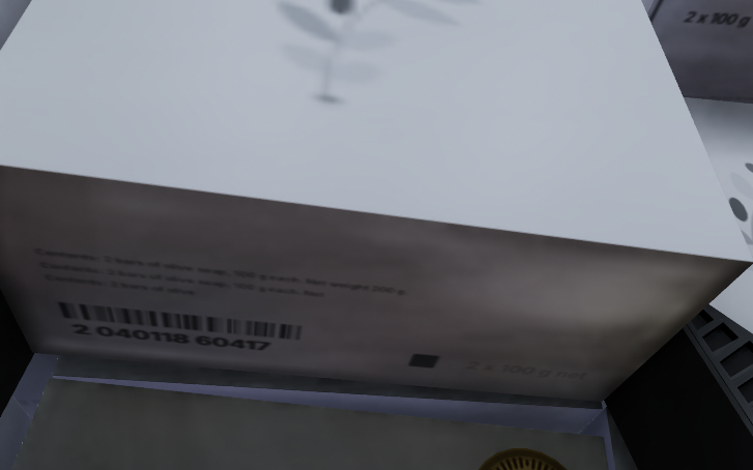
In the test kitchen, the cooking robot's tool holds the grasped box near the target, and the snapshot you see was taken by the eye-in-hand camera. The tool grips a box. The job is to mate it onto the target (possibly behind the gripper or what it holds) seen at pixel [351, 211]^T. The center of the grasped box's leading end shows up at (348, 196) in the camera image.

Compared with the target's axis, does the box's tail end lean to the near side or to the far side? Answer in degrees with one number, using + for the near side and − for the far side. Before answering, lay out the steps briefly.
Lower end at (348, 196)
30 mm back along its center line: (371, 91)
If it were straight, that would be at (361, 91)
The difference has a component of 2.1 px to the far side
At about 3.55 px/mm, that's 2.1 / 3.55 = 0.6 mm
Its tail end leans asin(0.6 / 30) = 1° that way, so its lower end points to the near side
Final answer: -1
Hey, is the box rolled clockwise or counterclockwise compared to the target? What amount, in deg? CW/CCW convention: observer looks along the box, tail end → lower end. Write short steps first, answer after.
Across its lower end, its midline runs from (105, 164) to (564, 225)
Matched to the target, that would run from (105, 163) to (564, 226)
So it's rolled about 0°
Final answer: 0 deg
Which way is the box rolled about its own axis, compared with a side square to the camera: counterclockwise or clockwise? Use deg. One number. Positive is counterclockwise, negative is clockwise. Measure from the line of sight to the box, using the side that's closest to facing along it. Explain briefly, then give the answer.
Across its lower end, its midline runs from (105, 164) to (564, 225)
Square to the camera, that would run from (114, 144) to (567, 245)
So it's rolled about 7° counterclockwise
Final answer: 7
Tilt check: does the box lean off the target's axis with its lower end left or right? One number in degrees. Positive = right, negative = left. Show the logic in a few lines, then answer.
Lower end at (348, 196)
30 mm back along its center line: (371, 91)
If it were straight, that would be at (361, 91)
The difference has a component of 9.6 px right
At about 5.43 px/mm, that's 9.6 / 5.43 = 1.8 mm
Its tail end leans asin(1.8 / 30) = 3° that way, so its lower end points left
Final answer: -3
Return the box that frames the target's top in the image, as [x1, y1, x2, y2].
[48, 62, 605, 411]
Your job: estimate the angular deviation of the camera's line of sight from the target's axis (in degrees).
39
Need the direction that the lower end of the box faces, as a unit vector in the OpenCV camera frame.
[-0.20, 0.61, 0.77]
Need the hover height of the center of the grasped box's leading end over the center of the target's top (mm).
4.6
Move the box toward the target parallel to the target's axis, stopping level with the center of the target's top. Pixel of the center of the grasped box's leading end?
(346, 210)
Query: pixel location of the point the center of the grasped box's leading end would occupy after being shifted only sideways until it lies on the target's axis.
(353, 198)
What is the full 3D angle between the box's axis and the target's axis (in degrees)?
4
